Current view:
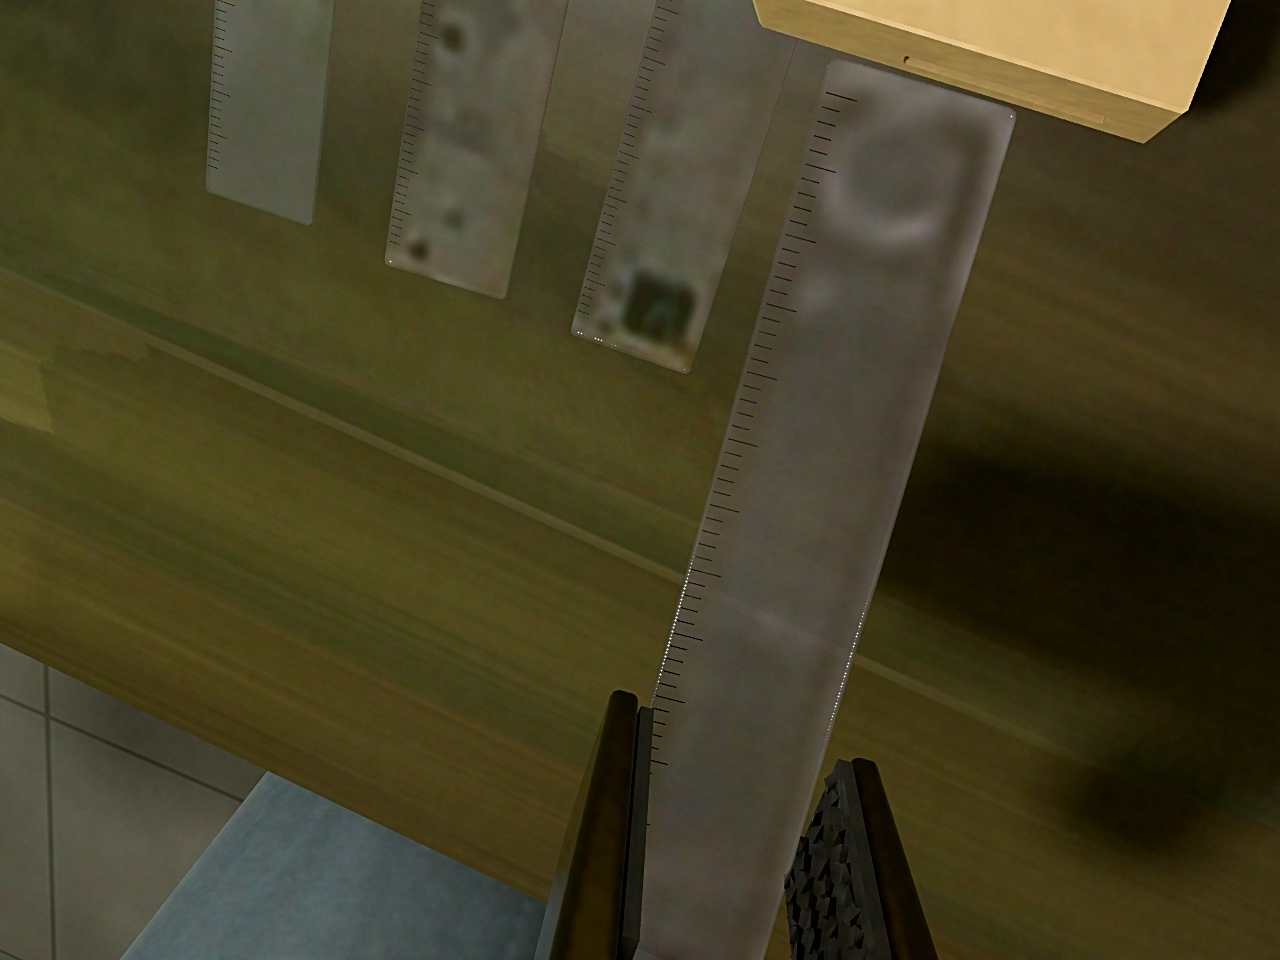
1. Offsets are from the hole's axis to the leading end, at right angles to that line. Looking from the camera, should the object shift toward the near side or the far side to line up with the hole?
Far side
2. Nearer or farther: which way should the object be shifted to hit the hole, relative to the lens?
Farther
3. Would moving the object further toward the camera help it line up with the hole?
No
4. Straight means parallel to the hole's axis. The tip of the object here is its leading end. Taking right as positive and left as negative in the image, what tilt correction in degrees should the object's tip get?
4°
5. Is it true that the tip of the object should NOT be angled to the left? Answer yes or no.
yes
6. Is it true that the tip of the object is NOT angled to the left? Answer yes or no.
no
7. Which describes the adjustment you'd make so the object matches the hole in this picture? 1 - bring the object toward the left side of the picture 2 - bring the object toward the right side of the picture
2
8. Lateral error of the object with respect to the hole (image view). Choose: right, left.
Left
